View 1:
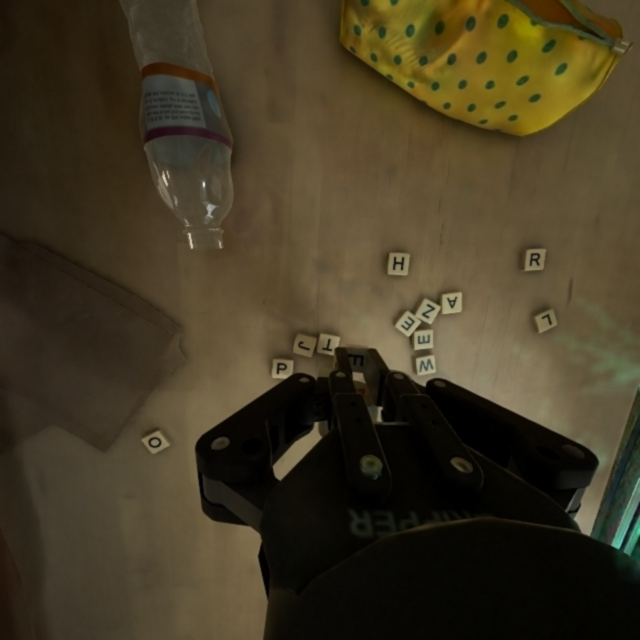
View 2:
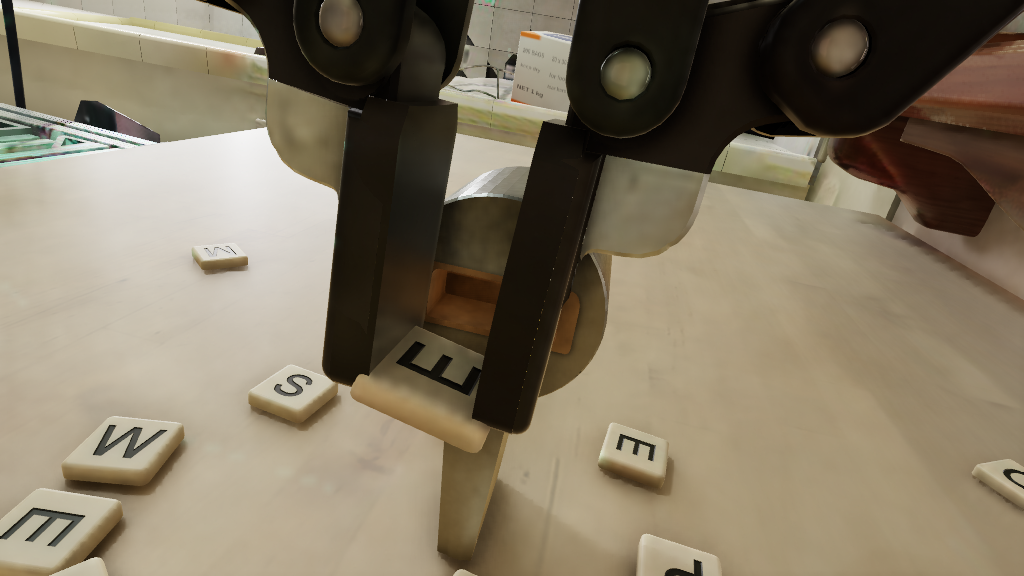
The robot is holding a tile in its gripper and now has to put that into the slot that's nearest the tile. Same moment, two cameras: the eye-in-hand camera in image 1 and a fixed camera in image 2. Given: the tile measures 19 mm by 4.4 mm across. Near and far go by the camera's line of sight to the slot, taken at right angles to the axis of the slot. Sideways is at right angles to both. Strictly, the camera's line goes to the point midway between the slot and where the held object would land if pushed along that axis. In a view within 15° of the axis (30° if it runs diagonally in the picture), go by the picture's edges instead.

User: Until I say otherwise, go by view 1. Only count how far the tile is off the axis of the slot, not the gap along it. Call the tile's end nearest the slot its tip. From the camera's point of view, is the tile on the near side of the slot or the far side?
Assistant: The far side.
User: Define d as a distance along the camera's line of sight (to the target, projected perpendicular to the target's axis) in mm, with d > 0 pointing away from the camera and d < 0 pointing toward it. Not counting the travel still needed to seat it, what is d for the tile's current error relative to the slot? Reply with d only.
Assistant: 3.6
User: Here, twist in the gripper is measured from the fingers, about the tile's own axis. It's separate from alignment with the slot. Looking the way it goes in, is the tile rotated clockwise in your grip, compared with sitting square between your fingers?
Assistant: Yes
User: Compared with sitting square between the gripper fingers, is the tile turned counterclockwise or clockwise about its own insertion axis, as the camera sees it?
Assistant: Clockwise
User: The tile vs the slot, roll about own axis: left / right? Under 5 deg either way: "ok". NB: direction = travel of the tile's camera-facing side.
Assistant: Left
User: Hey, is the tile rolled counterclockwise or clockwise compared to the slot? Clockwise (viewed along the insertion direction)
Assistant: Clockwise
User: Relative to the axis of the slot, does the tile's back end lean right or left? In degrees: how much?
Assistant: Right, 1 deg
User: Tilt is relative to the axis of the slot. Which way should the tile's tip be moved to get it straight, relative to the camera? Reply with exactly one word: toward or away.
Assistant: toward
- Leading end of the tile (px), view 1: (353, 371)
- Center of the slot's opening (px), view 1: (349, 391)
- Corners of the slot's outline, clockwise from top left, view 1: (331, 388), (364, 388), (368, 395), (332, 395)
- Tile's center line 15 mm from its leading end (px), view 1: (355, 351)
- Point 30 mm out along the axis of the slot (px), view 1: (352, 350)
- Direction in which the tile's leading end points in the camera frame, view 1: [-0.05, 0.96, 0.27]
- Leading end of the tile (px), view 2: (456, 354)
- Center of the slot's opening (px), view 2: (492, 306)
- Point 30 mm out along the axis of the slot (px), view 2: (441, 396)
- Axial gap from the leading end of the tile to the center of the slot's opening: 13.8 mm
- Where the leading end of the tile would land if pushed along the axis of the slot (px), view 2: (478, 318)
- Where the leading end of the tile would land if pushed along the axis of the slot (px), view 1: (351, 389)
